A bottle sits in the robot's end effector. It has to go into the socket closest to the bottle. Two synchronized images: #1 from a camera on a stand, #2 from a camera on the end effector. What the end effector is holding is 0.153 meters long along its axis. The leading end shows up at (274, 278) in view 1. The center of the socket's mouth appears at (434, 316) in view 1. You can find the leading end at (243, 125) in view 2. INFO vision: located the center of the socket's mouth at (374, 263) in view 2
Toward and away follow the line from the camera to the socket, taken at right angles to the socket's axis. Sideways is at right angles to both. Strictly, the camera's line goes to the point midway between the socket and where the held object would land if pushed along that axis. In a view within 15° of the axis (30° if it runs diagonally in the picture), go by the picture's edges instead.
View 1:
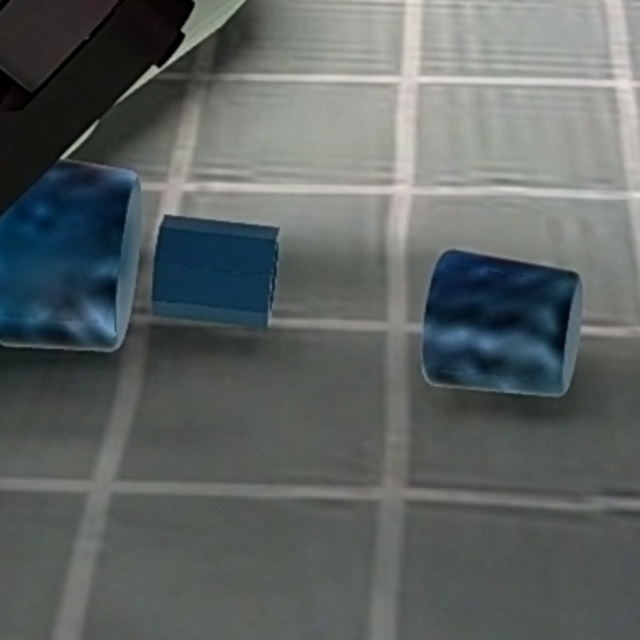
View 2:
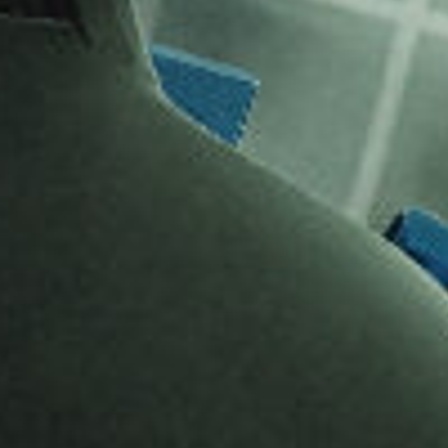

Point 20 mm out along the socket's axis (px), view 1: (295, 297)
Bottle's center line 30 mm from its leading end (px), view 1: (68, 254)
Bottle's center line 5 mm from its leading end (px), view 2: (208, 114)
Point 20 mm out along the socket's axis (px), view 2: (246, 198)
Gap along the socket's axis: 25.4 mm
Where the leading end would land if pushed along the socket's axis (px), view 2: (407, 208)
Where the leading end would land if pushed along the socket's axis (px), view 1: (447, 301)

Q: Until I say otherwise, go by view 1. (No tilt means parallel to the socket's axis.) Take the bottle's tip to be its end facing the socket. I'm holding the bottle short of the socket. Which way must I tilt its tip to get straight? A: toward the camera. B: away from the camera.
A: A

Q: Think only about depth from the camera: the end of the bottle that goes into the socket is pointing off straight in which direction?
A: Away from the camera

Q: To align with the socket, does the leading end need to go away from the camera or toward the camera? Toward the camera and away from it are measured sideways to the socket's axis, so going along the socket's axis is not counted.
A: Toward

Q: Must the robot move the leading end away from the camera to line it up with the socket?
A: No

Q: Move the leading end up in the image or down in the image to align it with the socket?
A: Down

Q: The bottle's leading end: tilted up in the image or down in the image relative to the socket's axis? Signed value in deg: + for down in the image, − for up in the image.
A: -1
